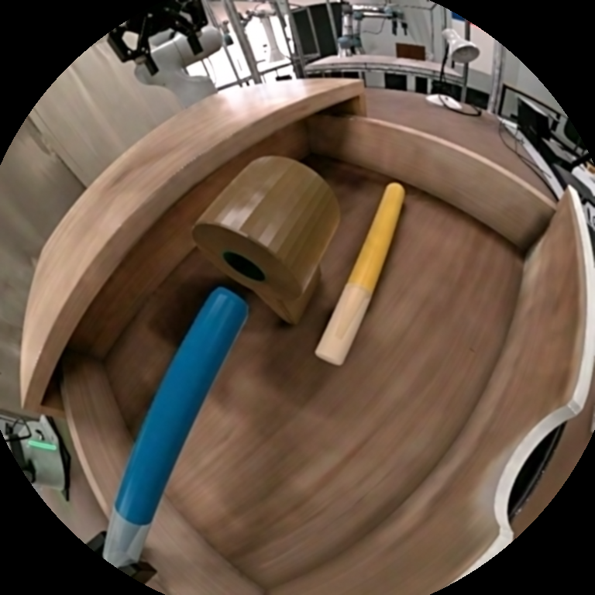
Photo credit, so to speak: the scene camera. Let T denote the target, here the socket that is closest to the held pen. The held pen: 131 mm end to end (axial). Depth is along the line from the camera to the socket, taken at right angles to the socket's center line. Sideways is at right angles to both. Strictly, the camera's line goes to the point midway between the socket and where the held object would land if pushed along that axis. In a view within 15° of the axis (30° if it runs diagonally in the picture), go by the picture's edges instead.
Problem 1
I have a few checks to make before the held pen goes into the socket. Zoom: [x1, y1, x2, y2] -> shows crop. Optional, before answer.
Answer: [110, 150, 360, 400]
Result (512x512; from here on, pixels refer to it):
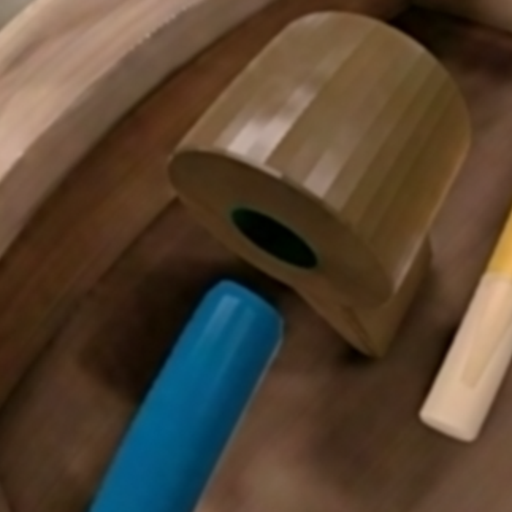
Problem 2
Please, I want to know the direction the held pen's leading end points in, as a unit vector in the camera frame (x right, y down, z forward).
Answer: [0.39, -0.82, 0.42]
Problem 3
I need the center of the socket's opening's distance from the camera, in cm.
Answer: 8.1 cm
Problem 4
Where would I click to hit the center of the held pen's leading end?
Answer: [252, 300]
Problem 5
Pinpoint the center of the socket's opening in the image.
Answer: [273, 239]
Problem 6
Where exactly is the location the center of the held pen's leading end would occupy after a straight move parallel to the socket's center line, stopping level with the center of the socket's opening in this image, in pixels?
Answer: [284, 246]
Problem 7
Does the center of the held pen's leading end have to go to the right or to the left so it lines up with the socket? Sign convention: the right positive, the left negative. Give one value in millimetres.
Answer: -2.4
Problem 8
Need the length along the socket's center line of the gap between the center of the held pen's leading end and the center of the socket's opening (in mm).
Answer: 11.2
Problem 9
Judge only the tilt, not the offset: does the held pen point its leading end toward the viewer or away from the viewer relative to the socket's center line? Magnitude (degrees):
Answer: 7 deg away
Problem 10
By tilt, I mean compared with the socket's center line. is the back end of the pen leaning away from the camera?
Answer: no
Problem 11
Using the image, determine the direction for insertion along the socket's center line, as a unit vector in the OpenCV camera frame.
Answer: [0.44, -0.84, 0.31]
